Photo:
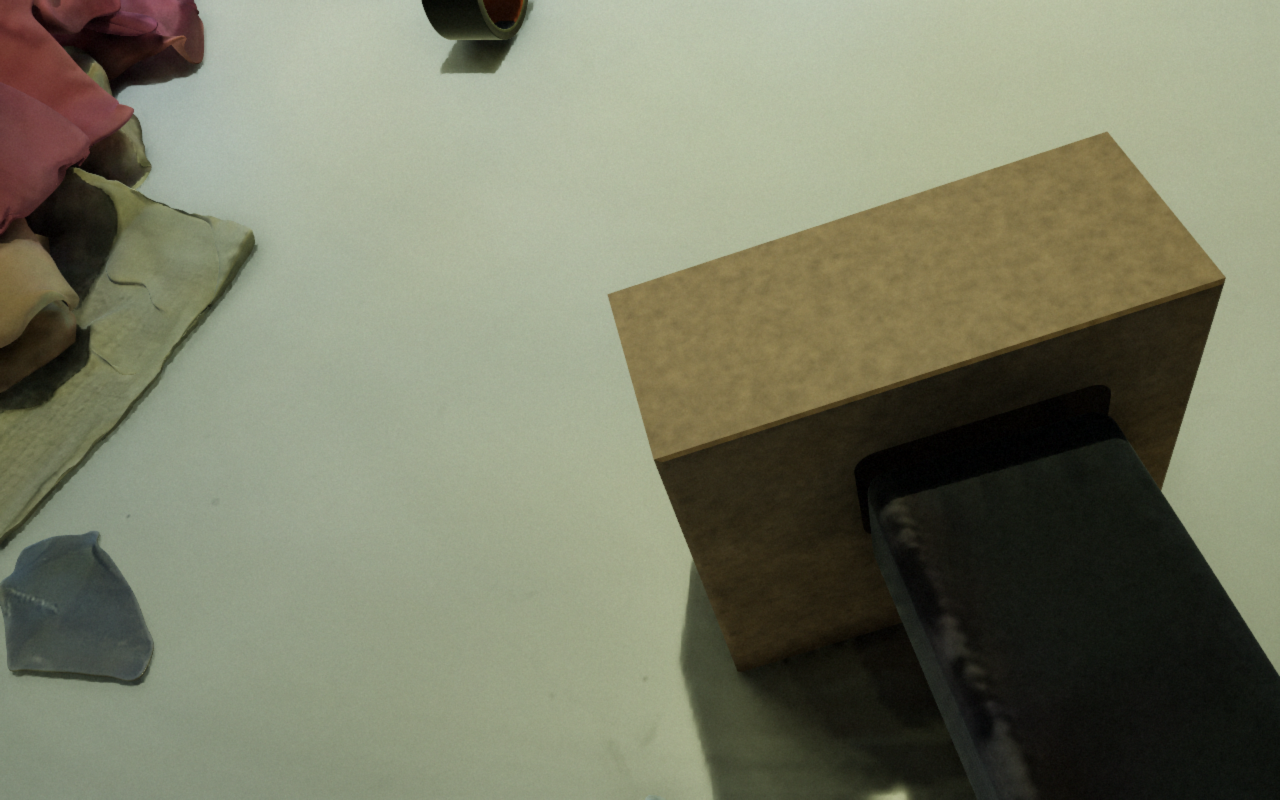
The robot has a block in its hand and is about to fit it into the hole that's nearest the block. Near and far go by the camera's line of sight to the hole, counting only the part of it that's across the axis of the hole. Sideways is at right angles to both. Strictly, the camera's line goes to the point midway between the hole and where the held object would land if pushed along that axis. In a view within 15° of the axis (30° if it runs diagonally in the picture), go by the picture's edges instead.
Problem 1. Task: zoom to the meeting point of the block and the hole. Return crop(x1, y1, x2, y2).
crop(650, 170, 1280, 800)
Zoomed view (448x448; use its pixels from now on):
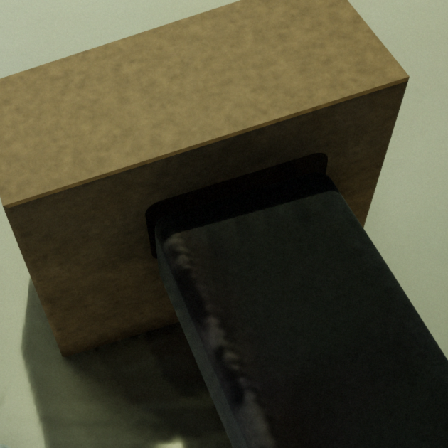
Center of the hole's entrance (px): (236, 208)
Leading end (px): (234, 216)
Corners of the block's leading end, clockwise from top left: (153, 214), (320, 162), (307, 217), (156, 263)
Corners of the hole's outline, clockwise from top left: (144, 205), (332, 146), (319, 210), (151, 263)
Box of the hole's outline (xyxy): [144, 146, 332, 263]
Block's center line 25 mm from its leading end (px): (274, 292)
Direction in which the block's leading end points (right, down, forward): [-0.22, -0.76, 0.62]
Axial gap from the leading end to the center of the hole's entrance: 0.1 mm
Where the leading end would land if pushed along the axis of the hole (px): (234, 215)
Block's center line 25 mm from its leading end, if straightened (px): (273, 292)

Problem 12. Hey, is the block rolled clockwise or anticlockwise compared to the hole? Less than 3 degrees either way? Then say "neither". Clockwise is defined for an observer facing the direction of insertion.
neither

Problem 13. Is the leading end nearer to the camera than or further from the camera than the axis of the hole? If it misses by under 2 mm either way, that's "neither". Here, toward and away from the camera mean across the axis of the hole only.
Further

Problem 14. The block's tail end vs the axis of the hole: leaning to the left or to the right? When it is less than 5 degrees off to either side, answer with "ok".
ok

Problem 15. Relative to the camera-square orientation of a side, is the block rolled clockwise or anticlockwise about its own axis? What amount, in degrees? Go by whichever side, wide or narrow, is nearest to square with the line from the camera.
16 degrees clockwise

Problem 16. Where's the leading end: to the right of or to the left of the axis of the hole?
Left

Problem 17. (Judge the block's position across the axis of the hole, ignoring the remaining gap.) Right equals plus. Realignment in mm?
1.4 mm

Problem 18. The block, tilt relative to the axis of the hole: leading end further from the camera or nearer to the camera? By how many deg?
1 degree nearer
